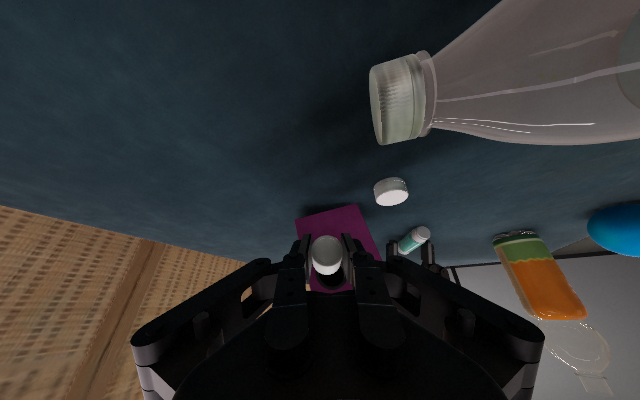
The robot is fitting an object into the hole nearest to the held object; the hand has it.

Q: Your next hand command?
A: Tilt the object's back end 5 degrees down in the image, pivoting on its leading end. Move the object 5 mm right and 6 mm down in the image. Then slide it straight in.
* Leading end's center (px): (326, 259)
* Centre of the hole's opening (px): (331, 271)
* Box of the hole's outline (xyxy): [318, 258, 345, 286]
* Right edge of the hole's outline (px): (345, 271)
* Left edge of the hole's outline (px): (318, 271)
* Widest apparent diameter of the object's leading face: 29 px
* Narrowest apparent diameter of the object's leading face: 28 px
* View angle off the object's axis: 17 degrees
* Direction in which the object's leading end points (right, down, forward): [0.02, 0.57, 0.82]
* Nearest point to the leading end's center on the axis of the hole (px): (332, 267)
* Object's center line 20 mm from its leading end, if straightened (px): (326, 254)
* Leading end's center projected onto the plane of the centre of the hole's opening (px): (326, 265)
